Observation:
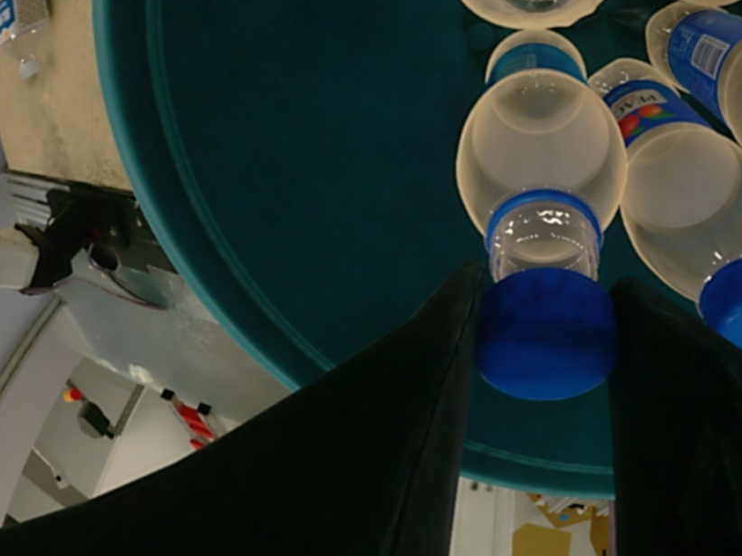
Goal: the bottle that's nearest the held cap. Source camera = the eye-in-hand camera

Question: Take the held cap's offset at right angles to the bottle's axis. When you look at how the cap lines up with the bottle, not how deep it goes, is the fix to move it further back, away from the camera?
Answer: No
